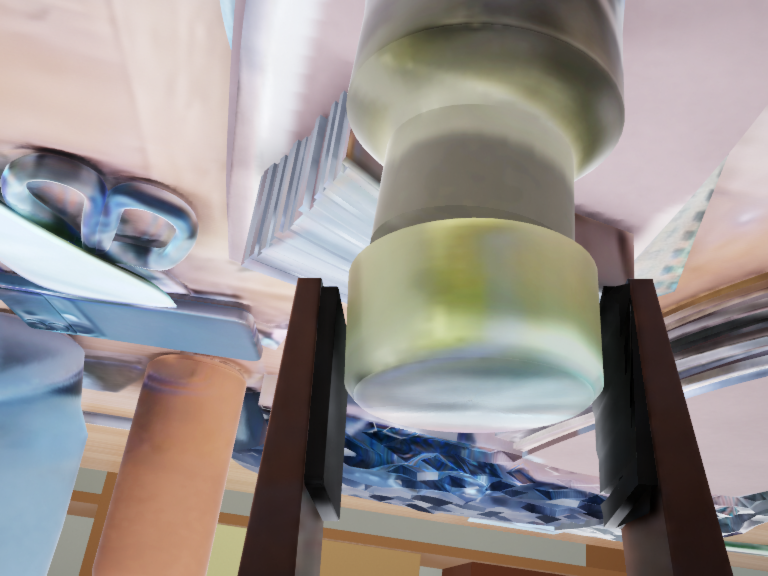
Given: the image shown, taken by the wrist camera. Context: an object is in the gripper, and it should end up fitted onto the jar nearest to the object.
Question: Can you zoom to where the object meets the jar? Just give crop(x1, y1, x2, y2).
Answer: crop(300, 110, 690, 500)
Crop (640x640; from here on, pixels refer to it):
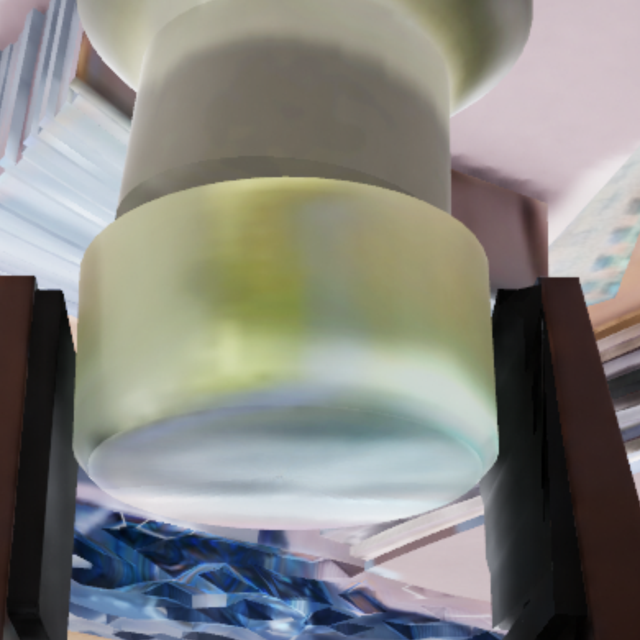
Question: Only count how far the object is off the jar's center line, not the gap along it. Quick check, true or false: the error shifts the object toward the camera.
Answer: False
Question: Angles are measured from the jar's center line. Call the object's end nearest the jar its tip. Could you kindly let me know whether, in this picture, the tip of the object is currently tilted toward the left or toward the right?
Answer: The tip is tilted toward the left.
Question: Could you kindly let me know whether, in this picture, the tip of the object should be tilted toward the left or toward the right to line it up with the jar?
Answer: The tip should be tilted toward the right.
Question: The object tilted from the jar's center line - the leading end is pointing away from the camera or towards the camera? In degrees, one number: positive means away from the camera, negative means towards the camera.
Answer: 1
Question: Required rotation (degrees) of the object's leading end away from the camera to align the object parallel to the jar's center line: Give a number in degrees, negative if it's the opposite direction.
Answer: -1
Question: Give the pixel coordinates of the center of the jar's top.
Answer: (279, 244)
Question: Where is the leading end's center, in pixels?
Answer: (280, 286)
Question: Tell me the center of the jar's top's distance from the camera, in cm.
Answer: 14.2 cm
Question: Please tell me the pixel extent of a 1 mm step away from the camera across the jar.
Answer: 4.0
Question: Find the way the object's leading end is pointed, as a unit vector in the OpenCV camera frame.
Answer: [0.03, -0.90, 0.44]
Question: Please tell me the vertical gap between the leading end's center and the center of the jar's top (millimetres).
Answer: 4.1
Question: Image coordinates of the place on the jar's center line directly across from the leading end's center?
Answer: (276, 276)
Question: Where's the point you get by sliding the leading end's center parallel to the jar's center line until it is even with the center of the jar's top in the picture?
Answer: (283, 254)
